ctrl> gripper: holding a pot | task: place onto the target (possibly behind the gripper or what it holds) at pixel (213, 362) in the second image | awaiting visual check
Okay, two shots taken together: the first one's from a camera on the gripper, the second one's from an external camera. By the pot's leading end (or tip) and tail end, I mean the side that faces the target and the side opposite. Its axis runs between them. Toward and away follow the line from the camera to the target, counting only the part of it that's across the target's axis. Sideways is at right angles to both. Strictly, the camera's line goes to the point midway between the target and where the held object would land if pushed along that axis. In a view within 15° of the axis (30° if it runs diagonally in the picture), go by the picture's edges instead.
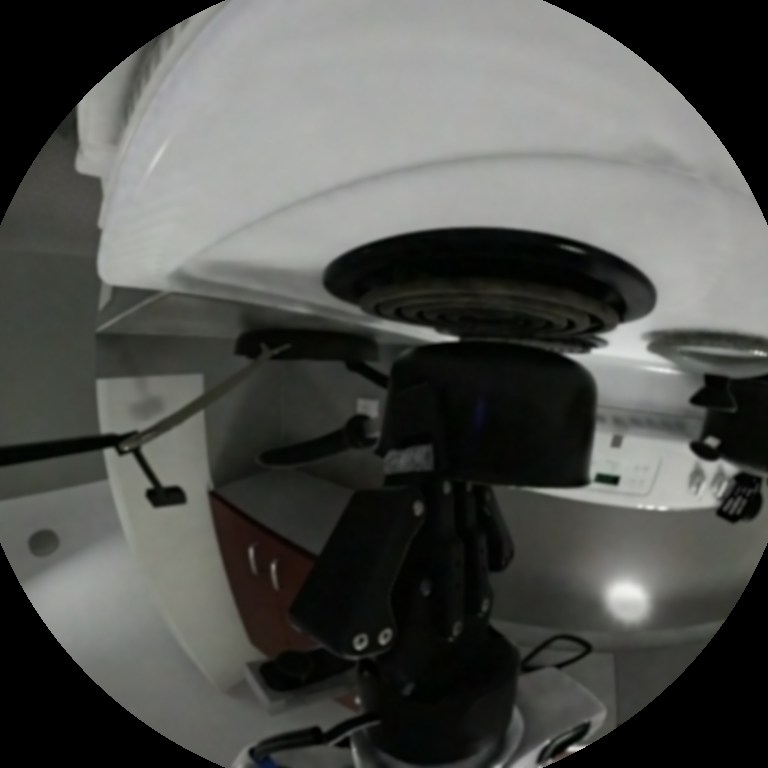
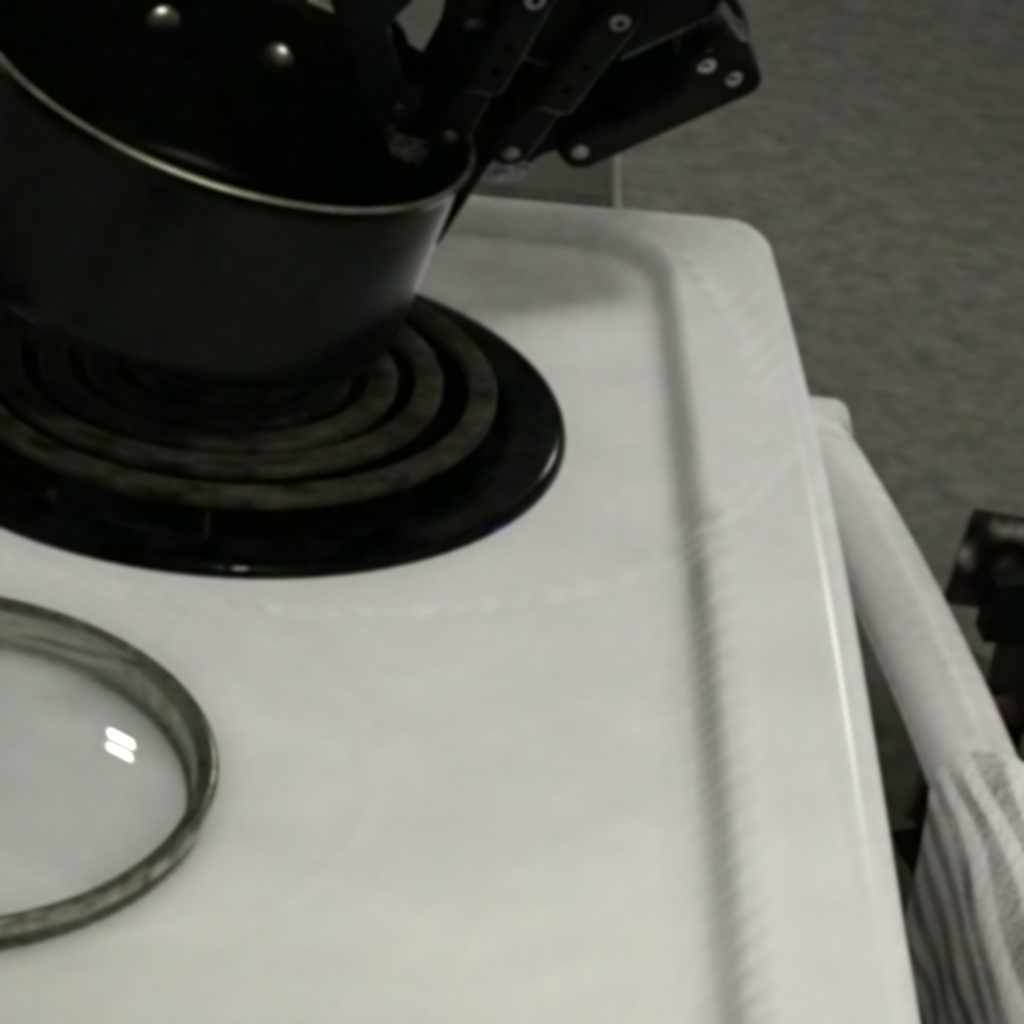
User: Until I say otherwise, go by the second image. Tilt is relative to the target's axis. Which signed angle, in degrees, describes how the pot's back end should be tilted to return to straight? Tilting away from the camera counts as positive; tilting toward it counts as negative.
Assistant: +2.2°
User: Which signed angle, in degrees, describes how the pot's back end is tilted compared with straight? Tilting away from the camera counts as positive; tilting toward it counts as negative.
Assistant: -2.2°
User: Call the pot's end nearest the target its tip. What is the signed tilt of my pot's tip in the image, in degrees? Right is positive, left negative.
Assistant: -13.9°
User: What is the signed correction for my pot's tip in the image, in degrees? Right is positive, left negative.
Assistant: 13.9°
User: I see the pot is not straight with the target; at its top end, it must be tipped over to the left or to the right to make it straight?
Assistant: It must be tipped to the left.
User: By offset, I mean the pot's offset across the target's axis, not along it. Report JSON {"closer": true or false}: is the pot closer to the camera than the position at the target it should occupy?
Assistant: {"closer": true}
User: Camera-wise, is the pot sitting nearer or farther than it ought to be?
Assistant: nearer
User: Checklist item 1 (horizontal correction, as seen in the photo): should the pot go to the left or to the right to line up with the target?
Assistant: Right
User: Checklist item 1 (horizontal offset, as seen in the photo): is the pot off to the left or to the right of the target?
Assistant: Left
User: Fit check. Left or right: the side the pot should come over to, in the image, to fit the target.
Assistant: Right
